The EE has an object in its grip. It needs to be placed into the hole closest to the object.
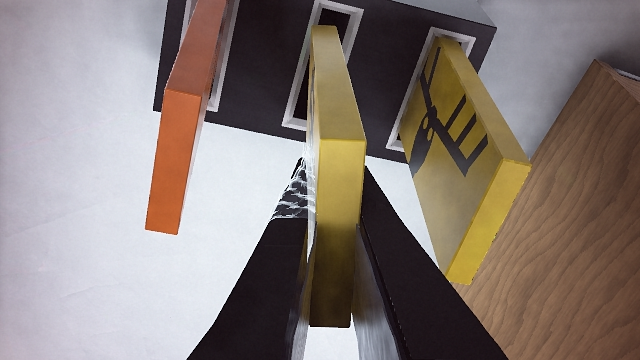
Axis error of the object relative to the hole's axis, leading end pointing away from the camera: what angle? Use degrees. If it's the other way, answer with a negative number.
10

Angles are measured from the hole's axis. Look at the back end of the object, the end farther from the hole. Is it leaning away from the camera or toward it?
Toward it

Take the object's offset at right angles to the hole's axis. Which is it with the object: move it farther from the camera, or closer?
Move it closer to the camera, 2.1 mm.

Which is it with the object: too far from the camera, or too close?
Too far from the camera, 2.1 mm.

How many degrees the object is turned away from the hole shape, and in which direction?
11° counterclockwise

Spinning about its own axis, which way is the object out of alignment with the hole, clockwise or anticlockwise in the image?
It's out anticlockwise.
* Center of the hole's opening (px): (320, 70)
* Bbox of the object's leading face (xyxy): [306, 24, 336, 139]
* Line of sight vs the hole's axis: 24°
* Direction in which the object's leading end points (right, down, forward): [-0.03, -0.41, 0.91]
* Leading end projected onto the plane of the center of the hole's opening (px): (319, 77)
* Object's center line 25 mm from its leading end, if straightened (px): (324, 125)
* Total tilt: 10°
